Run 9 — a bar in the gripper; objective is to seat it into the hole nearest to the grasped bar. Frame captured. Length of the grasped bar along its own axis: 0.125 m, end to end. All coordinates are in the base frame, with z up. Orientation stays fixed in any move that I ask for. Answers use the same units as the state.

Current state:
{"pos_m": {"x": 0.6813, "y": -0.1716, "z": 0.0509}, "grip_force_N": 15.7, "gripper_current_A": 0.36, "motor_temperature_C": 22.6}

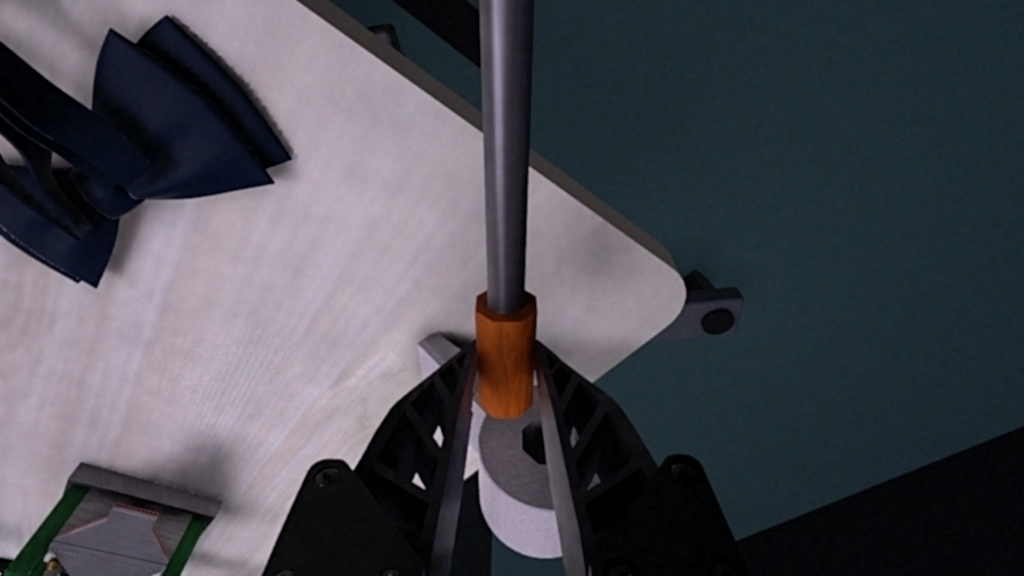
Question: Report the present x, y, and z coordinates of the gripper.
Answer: {"x": 0.6813, "y": -0.1716, "z": 0.0509}
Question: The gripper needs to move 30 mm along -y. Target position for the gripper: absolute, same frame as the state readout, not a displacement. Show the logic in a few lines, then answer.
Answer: Now at {"x": 0.6813, "y": -0.1716, "z": 0.0509}
Move by {"x": 0.0000, "y": -0.0300, "z": 0.0000}
x: 0.6813 + 0.0000 = 0.6813
y: -0.1716 - 0.0300 = -0.2016
z: 0.0509 + 0.0000 = 0.0509
Answer: {"x": 0.6813, "y": -0.2016, "z": 0.0509}
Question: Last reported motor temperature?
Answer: 22.6 C
